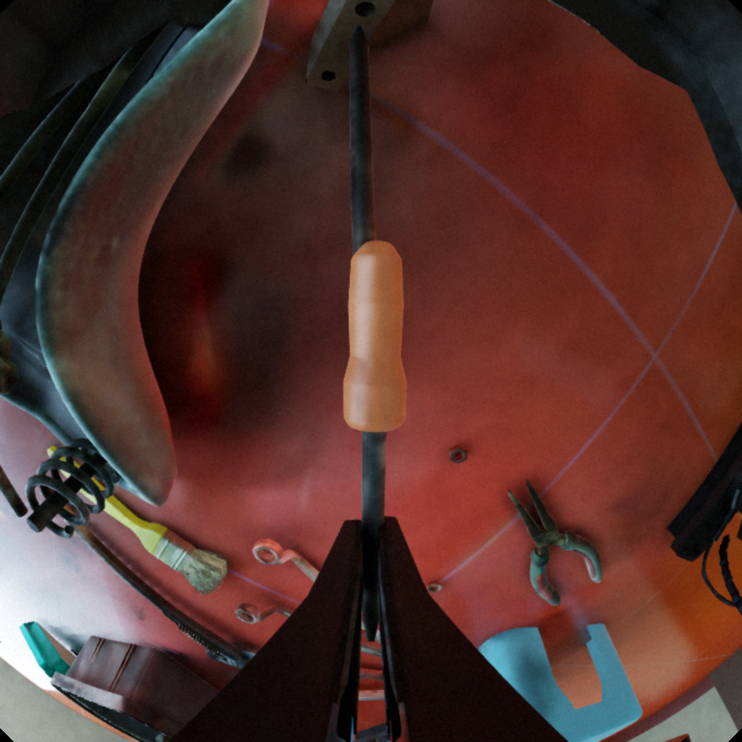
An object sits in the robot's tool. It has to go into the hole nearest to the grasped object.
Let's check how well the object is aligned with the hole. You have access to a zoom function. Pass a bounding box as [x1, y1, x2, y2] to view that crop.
[320, 0, 440, 120]
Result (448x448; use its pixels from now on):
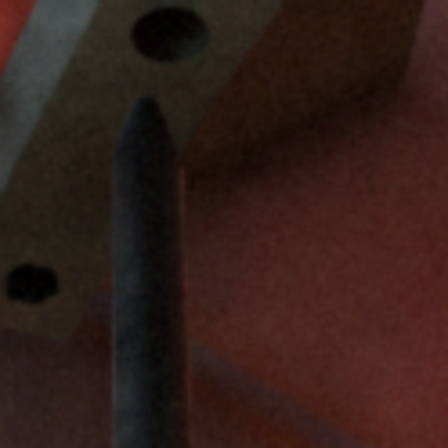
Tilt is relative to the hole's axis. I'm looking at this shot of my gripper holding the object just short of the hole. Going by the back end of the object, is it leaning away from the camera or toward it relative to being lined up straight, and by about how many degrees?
Away from the camera, 8°
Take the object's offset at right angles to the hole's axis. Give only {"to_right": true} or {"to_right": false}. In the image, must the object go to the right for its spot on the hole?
{"to_right": true}
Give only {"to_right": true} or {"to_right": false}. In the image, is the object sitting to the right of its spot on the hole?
{"to_right": false}
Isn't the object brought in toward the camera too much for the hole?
No
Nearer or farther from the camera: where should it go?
nearer
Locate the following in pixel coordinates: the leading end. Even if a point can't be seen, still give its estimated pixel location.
(145, 104)
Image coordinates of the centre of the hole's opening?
(170, 35)
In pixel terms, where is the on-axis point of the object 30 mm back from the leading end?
(144, 350)
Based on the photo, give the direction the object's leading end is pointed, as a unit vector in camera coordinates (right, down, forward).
[-0.01, -0.99, -0.11]
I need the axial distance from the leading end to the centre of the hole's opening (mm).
3 mm
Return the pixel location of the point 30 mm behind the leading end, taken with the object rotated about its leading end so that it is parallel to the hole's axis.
(144, 316)
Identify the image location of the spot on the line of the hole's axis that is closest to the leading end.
(170, 52)
